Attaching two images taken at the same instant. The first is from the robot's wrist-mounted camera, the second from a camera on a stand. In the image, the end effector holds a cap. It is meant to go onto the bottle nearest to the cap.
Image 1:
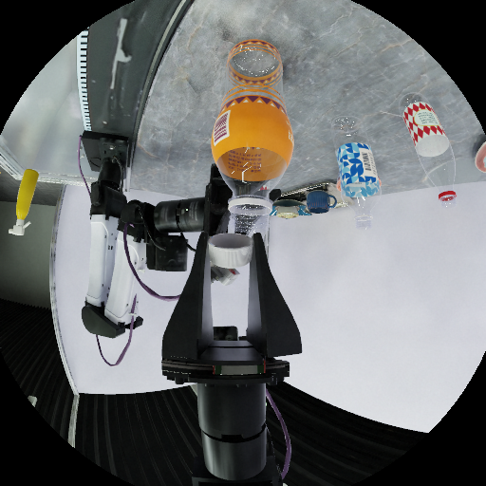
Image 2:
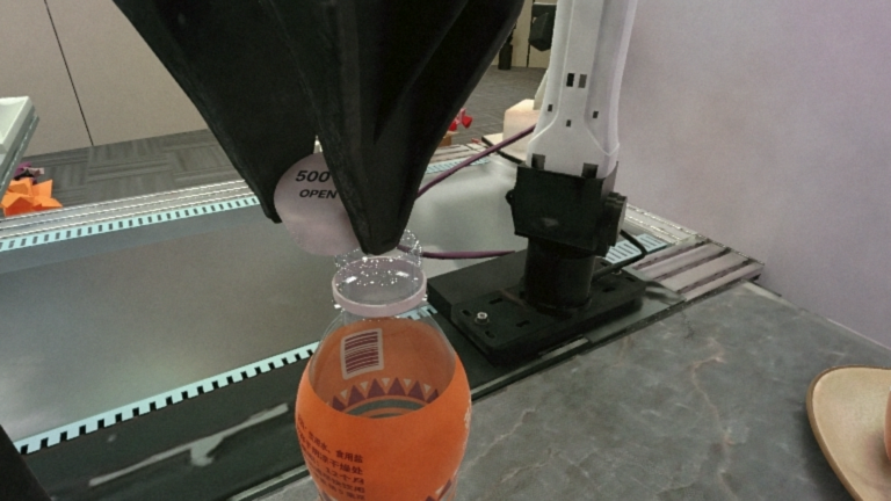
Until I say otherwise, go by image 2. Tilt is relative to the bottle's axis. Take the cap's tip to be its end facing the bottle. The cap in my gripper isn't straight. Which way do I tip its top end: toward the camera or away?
Away from the camera.

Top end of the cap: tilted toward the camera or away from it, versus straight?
Toward

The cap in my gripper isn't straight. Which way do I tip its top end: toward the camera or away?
Away from the camera.

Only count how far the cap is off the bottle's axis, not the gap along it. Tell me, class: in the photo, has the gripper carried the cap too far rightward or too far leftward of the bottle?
It has carried it too far leftward.

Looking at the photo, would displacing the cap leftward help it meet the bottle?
No

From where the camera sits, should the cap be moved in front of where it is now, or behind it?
in front

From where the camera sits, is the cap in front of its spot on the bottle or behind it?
behind

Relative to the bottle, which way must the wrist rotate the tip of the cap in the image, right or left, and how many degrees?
Left, 14 degrees
